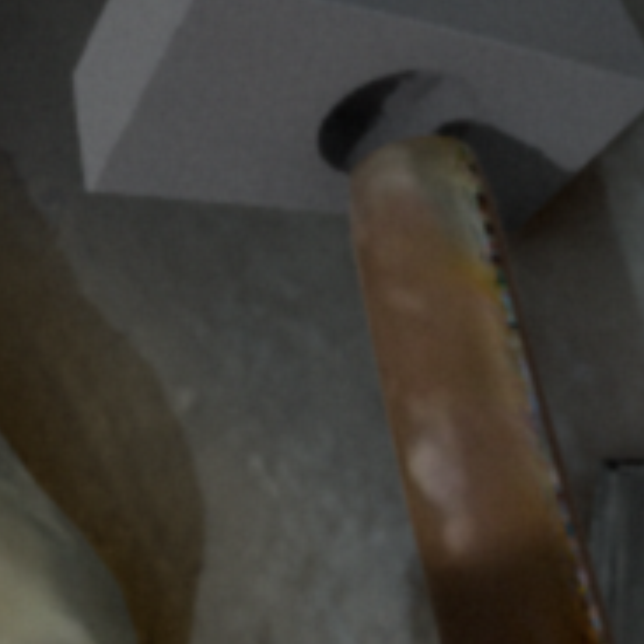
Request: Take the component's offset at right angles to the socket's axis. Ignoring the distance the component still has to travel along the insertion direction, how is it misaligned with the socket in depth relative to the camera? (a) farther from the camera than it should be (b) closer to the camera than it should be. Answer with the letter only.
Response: a

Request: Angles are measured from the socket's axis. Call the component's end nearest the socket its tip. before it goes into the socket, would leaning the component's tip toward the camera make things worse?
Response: yes

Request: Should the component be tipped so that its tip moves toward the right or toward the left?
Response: Its tip should move toward the left.

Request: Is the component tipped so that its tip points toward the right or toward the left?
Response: Its tip points toward the right.
